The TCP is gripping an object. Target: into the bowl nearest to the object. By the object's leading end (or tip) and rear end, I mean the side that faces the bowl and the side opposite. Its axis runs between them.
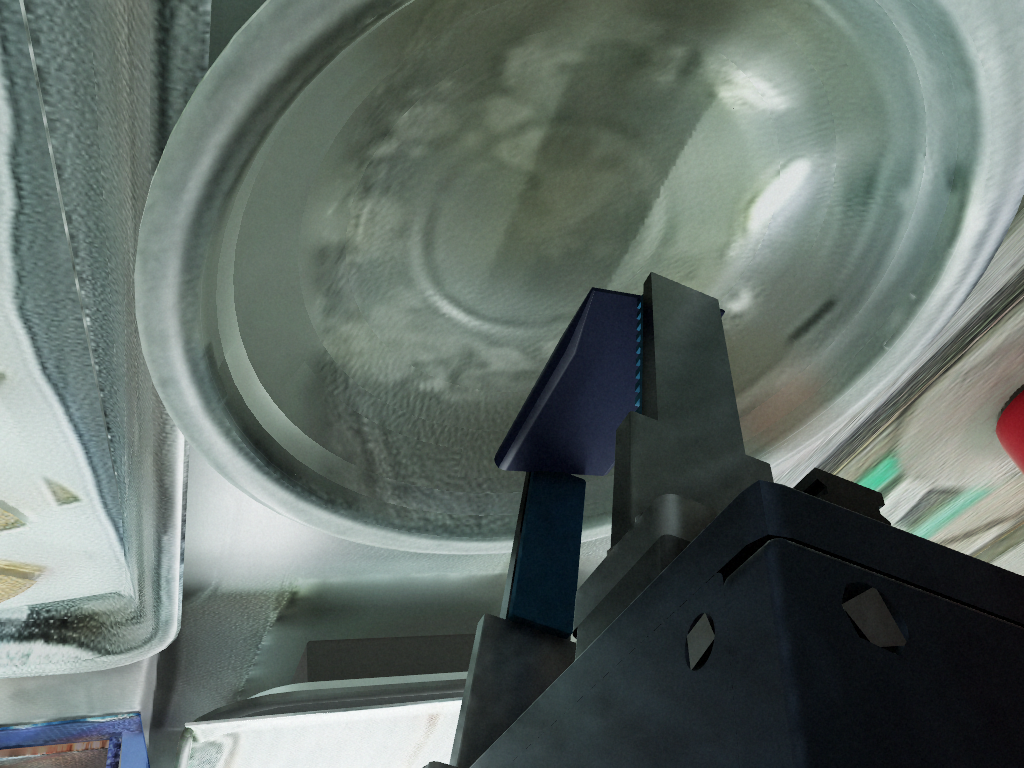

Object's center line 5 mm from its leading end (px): [597, 405]
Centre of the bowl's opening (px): [609, 336]
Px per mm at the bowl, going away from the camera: 2.6
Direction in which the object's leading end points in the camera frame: [-0.19, -0.75, 0.64]

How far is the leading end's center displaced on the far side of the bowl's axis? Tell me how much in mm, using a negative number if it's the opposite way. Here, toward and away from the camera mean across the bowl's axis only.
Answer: 15.1

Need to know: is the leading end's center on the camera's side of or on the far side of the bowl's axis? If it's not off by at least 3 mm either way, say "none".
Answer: Far side
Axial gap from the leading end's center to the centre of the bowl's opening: 2.2 mm

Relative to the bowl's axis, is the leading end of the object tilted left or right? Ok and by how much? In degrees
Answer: Right, 1°

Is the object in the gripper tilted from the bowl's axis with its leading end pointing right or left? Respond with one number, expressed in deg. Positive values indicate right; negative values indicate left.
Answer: 1
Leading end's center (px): [592, 391]
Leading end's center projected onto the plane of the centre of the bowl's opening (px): [590, 384]
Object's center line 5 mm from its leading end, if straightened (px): [597, 405]
